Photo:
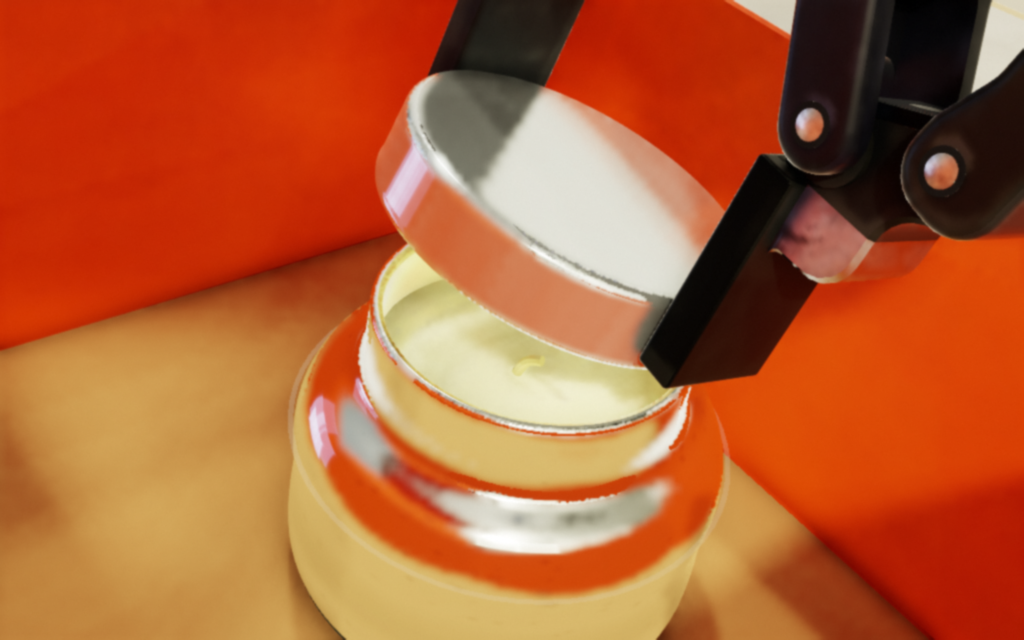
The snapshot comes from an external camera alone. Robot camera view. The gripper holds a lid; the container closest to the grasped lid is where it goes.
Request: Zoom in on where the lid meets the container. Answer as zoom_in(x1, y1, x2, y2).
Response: zoom_in(220, 0, 840, 620)
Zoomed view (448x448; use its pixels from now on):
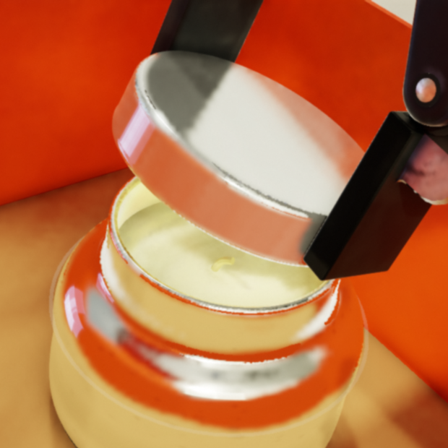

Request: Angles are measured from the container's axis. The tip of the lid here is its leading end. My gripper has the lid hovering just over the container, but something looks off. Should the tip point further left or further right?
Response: Further right.

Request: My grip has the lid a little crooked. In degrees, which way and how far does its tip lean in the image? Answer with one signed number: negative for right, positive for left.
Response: 17°

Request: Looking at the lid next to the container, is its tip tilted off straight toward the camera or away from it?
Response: Its tip is tilted off toward the camera.

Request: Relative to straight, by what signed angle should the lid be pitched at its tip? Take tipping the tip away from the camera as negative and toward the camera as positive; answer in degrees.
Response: -8°

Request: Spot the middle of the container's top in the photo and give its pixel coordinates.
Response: (229, 226)

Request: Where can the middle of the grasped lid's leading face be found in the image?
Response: (237, 174)

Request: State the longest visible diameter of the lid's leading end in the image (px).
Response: 275 px

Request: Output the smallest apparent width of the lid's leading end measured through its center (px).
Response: 121 px

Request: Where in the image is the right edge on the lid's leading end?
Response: (356, 235)

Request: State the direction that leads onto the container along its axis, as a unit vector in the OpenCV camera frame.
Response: [-0.16, 0.77, 0.62]

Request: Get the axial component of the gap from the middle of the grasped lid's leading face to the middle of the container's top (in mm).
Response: 15.2 mm

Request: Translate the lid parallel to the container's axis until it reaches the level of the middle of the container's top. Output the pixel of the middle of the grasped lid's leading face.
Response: (226, 224)

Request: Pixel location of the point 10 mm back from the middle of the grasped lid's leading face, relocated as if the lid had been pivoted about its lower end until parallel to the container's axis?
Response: (245, 138)

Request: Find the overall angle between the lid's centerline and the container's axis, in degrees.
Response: 18°
